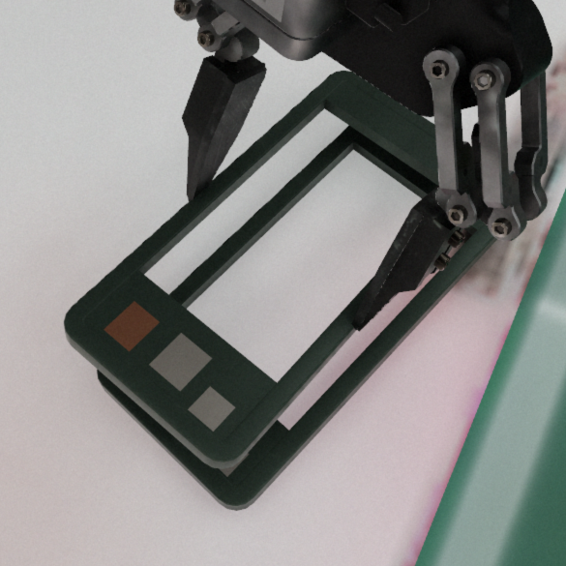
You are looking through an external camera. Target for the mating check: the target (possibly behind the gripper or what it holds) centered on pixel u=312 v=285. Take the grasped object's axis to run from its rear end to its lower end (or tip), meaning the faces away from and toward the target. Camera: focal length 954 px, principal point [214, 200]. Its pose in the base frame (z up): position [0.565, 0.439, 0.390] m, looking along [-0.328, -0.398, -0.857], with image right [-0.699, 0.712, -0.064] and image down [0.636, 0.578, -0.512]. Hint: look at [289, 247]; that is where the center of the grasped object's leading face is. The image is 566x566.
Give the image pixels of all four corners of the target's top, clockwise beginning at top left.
[85, 369], [372, 101], [524, 206], [235, 518]

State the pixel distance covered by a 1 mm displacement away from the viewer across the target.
2.4

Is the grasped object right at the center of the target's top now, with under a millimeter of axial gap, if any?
no

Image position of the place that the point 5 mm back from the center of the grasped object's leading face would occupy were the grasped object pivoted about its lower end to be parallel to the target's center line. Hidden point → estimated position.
[289, 241]

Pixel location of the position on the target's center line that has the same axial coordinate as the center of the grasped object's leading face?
[313, 262]

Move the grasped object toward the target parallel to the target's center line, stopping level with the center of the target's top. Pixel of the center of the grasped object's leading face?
[289, 271]

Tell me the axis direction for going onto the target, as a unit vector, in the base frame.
[0.00, 0.00, -1.00]

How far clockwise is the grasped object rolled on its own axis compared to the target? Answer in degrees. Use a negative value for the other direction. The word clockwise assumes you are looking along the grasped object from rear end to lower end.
-3.5

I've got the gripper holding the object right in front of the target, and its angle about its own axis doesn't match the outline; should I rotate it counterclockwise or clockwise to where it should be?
Rotate it 3.5° clockwise.

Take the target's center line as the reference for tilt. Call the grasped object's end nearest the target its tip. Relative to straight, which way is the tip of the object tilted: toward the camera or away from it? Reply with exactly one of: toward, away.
toward

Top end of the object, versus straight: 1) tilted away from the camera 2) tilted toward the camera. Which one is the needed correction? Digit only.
2

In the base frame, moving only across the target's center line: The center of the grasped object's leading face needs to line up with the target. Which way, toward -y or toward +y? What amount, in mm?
+y, 10.4 mm

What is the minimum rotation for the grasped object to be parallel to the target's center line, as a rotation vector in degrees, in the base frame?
[3, 8, 0]

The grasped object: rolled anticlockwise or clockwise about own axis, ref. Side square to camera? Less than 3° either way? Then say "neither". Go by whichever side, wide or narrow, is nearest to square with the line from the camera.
clockwise

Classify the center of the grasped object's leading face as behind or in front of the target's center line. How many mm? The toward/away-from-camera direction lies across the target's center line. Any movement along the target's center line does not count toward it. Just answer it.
behind, 5.7 mm

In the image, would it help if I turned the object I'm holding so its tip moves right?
Yes

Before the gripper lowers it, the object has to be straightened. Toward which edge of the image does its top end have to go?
Left

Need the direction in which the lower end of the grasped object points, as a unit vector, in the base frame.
[0.14, -0.04, -0.99]
